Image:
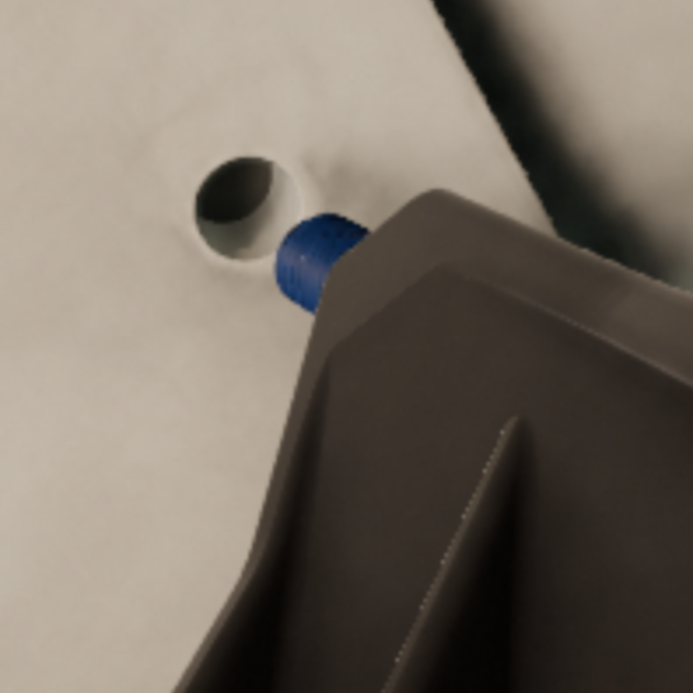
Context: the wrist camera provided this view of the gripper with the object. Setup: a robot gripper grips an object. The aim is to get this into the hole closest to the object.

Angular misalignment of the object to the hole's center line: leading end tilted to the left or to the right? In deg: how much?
Hard to tell from this view: somewhere between 18 deg left and 13 deg right. I'd look again from closer, or from another side.
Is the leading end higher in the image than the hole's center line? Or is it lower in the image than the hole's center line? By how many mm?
Lower, 1.2 mm
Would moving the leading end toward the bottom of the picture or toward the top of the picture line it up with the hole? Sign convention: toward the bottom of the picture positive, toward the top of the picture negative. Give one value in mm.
-1.2
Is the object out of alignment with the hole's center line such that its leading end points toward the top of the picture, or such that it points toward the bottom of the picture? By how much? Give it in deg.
Hard to tell from this view: probably between 5 deg up and 27 deg down. A closer look or another angle would help.
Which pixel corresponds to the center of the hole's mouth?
(248, 209)
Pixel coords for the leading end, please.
(319, 260)
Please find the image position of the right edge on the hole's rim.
(300, 206)
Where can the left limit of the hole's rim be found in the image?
(195, 212)
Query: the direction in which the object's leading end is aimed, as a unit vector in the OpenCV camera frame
[-0.45, -0.20, 0.87]
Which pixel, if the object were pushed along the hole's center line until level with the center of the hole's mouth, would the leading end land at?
(289, 220)
